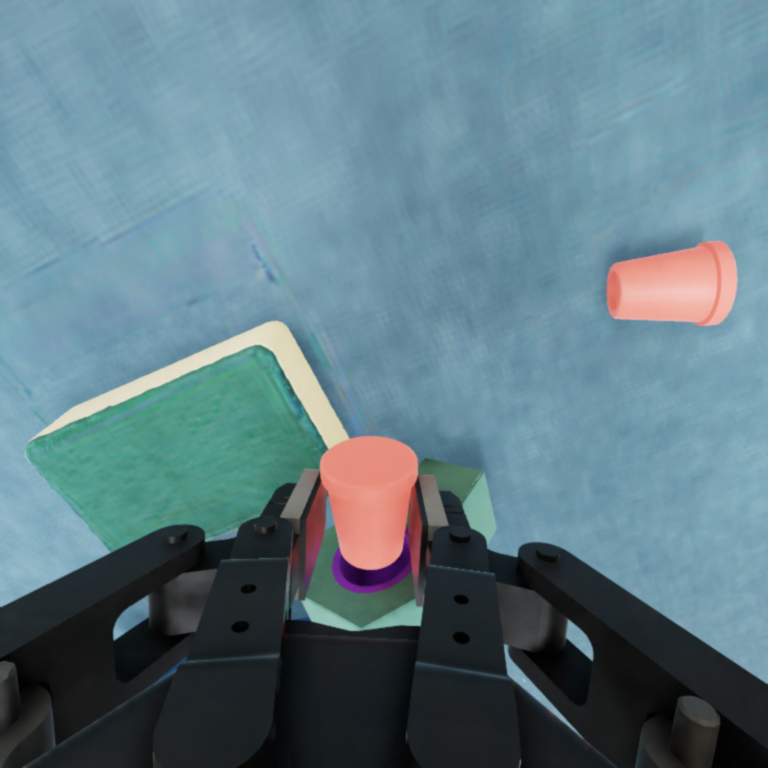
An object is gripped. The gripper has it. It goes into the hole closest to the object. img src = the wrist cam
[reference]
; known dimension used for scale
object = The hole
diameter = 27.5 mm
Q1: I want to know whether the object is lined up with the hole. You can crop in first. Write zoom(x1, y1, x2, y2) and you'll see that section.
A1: zoom(170, 448, 490, 768)
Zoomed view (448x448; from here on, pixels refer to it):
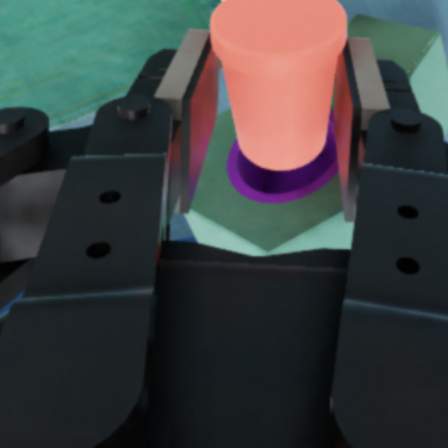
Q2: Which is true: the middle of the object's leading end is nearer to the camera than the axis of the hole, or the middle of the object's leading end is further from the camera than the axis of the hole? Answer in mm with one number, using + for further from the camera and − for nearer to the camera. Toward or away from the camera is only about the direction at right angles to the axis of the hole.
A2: -11.8
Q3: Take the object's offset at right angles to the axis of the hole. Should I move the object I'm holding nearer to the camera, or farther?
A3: I should move it farther.
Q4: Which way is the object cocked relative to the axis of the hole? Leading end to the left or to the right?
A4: left
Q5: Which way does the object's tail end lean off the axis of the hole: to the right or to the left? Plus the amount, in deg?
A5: 14° right
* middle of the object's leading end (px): (282, 139)
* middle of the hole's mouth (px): (288, 149)
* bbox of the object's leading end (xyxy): [238, 110, 326, 173]
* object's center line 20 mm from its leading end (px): (280, 69)
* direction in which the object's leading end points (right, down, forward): [0.01, 0.92, 0.40]
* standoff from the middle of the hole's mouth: 14.2 mm
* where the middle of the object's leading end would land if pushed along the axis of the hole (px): (298, 182)
